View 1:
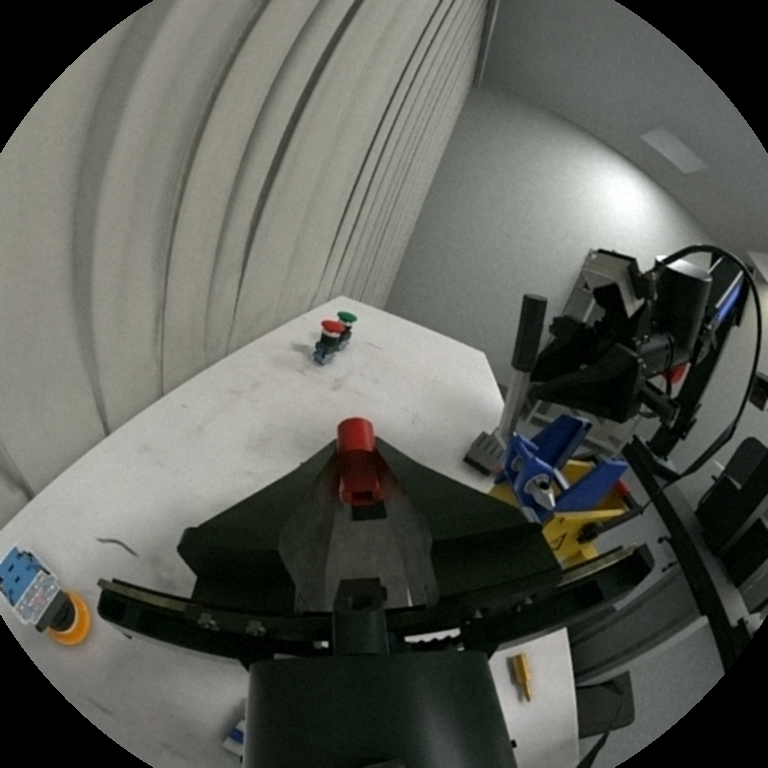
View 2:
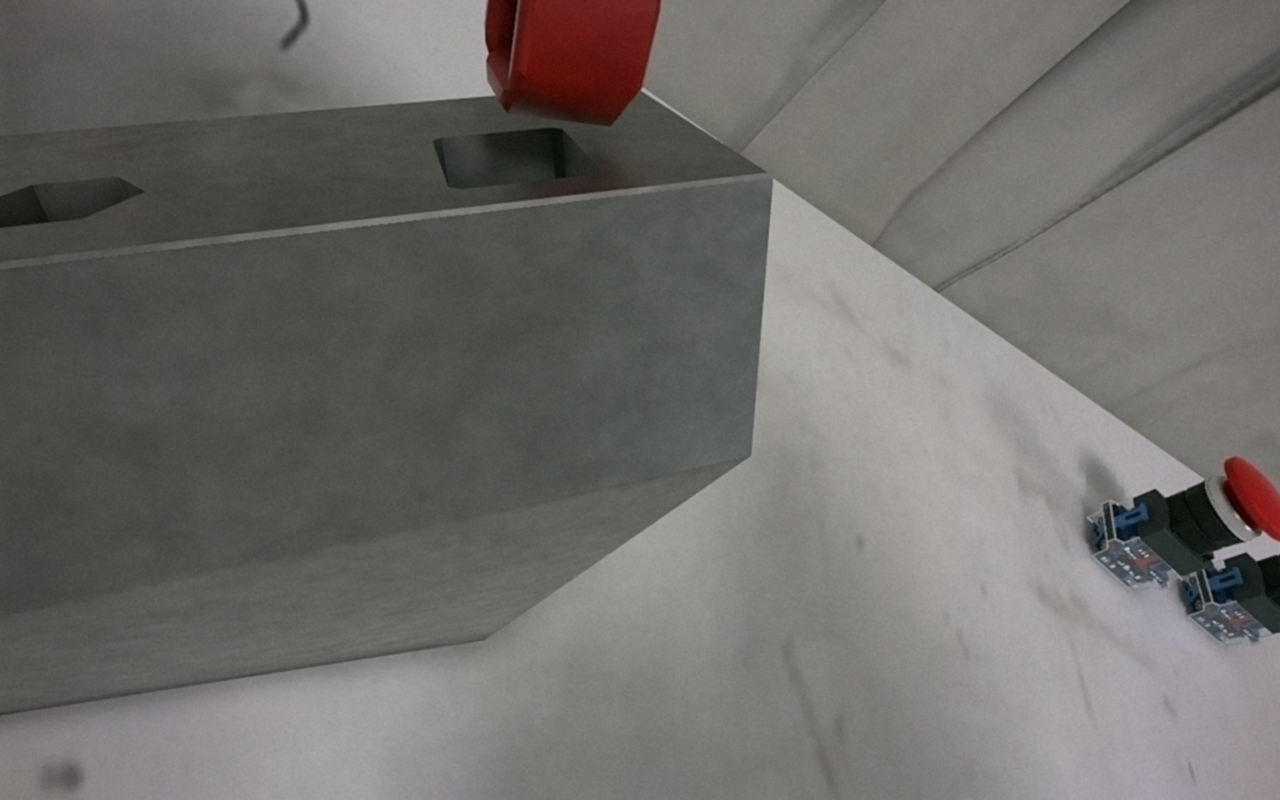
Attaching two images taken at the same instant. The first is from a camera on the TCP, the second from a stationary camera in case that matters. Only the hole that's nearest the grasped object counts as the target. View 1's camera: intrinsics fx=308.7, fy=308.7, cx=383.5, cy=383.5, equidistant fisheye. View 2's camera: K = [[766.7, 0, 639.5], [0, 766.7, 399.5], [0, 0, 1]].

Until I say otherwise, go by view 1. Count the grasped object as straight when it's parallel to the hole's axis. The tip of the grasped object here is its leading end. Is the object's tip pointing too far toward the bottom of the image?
Yes

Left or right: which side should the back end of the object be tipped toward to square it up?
Left

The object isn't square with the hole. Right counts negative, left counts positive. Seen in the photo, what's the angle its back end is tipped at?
-6°

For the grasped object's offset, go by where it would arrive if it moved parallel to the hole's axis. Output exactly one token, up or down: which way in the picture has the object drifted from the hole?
up

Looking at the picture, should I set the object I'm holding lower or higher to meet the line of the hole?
lower

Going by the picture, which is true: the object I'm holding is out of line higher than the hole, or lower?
higher

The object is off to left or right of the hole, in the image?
Left

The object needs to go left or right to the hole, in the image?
Right
